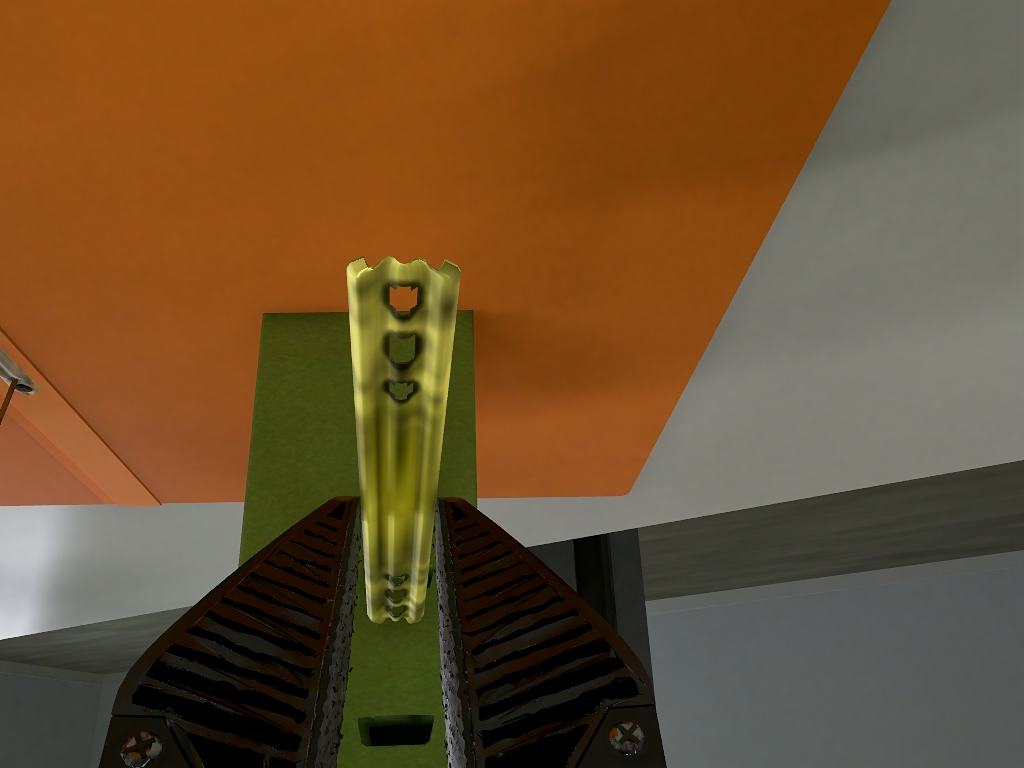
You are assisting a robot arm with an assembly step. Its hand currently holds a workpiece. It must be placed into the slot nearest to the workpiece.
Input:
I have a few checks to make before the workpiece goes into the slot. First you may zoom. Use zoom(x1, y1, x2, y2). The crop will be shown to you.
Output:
zoom(270, 510, 500, 740)
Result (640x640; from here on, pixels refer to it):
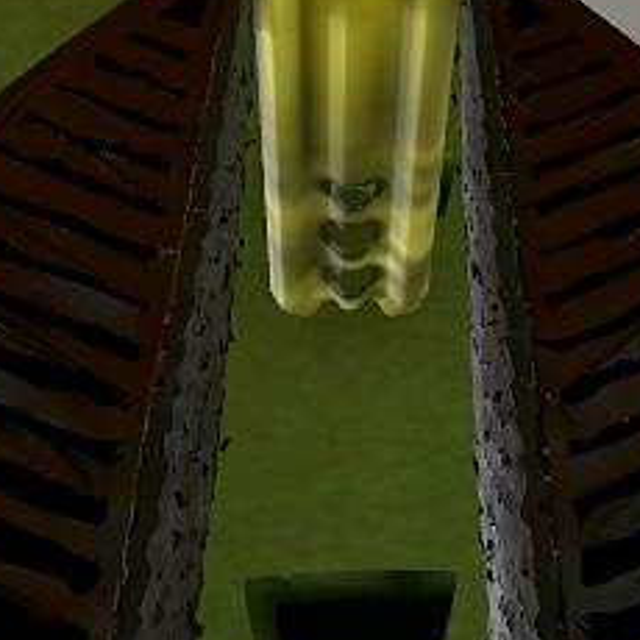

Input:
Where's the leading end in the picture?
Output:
x=349, y=305

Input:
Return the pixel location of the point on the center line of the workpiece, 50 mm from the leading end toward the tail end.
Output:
x=354, y=89

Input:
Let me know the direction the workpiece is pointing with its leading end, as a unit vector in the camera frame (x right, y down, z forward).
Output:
[-0.12, 0.53, 0.84]

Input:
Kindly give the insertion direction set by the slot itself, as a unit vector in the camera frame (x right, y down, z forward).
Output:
[-0.03, 0.43, 0.90]

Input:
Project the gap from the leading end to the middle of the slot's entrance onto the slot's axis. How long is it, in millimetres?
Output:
Can't tell exactly from nearly end-on: roughly 0 to 13 mm. A side view would help.

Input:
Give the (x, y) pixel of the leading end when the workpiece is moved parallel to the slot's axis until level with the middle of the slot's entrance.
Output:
x=357, y=325

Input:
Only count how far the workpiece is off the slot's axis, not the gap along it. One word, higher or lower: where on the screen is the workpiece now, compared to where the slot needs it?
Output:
lower

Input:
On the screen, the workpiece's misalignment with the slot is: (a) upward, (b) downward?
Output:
(b) downward

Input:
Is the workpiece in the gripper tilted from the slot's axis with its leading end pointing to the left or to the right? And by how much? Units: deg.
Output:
left, 5 deg

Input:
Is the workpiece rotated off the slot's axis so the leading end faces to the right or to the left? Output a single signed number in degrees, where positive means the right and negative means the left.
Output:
-5

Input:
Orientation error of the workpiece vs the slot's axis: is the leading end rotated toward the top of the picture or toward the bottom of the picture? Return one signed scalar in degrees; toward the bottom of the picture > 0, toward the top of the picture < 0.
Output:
6

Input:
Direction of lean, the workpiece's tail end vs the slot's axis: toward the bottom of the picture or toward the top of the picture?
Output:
up
